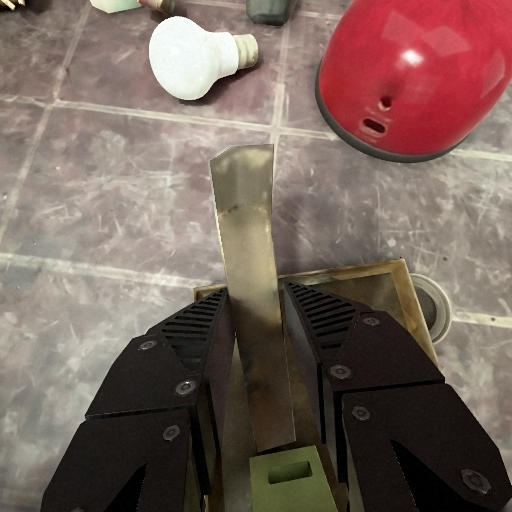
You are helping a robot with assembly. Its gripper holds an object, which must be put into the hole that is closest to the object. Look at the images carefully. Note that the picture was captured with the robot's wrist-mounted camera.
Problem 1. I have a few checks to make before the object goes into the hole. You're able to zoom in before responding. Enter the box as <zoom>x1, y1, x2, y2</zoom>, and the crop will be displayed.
<zoom>170, 252, 430, 512</zoom>
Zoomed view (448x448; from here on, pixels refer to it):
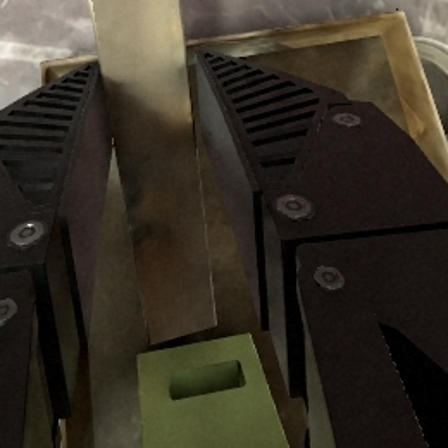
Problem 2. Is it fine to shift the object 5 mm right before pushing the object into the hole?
No. Turn the object 4 degrees clockwise, as seen from its rear end. Then make that move, and guide it straight in.
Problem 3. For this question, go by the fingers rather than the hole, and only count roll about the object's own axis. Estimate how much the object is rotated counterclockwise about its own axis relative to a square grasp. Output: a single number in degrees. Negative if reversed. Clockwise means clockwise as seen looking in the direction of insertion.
+7
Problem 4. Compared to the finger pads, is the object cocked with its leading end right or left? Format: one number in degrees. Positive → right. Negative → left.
+1
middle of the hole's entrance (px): (205, 379)
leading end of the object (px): (181, 329)
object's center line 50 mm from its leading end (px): (162, 186)
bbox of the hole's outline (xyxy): [166, 358, 247, 401]
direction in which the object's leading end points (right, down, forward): [0.13, 0.98, 0.18]
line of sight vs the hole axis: 39 degrees
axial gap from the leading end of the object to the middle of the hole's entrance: 20 mm
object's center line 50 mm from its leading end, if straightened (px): (161, 186)
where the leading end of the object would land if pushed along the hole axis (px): (188, 380)
